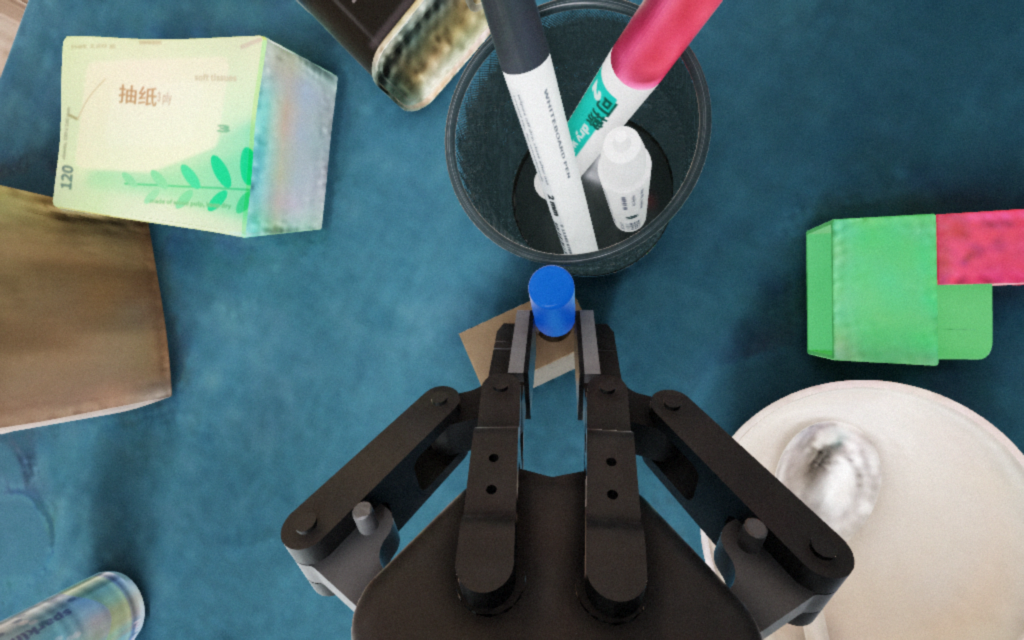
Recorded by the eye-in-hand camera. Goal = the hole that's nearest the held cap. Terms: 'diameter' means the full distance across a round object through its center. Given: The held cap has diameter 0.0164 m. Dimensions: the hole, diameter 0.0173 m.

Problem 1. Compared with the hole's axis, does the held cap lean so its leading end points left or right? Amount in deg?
Right, 0.7°
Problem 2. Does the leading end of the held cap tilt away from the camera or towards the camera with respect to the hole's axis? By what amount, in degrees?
Away, 5.0°
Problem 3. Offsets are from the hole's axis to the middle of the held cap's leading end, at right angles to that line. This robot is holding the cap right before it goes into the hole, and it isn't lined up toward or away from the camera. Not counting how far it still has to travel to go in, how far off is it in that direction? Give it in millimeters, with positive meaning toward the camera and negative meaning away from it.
+6 mm
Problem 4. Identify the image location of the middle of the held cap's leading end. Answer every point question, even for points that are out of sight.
(554, 316)
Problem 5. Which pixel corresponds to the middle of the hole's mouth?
(553, 323)
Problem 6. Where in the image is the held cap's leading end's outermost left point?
(534, 318)
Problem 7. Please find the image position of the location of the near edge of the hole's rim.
(555, 342)
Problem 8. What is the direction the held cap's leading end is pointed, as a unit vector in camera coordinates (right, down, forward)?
[0.11, 0.22, 0.97]
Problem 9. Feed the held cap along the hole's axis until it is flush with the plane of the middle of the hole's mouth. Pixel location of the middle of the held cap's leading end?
(556, 335)
